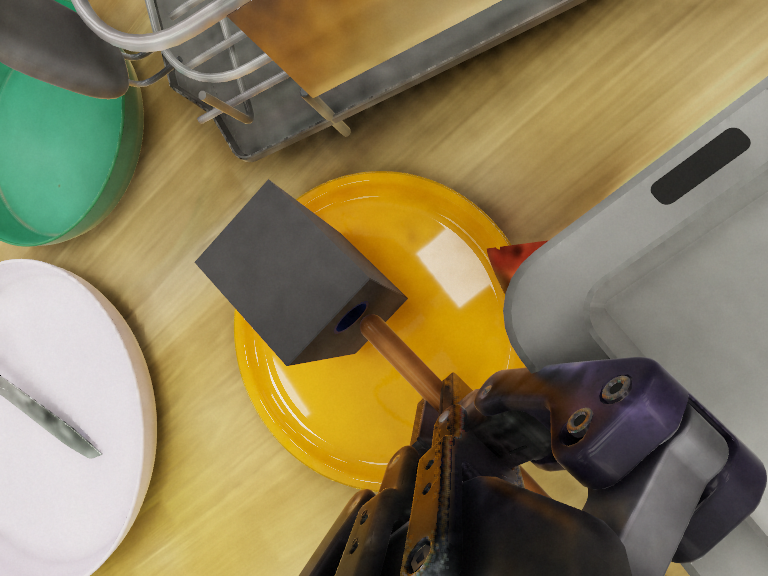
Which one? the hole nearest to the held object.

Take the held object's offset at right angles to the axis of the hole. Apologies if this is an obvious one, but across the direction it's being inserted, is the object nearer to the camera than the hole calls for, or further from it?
further

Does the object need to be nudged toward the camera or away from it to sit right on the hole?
Toward it

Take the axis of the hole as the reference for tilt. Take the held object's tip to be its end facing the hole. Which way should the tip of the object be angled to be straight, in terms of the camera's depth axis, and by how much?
Away from the camera, 8°

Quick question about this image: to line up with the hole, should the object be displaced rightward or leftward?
It should be displaced leftward.
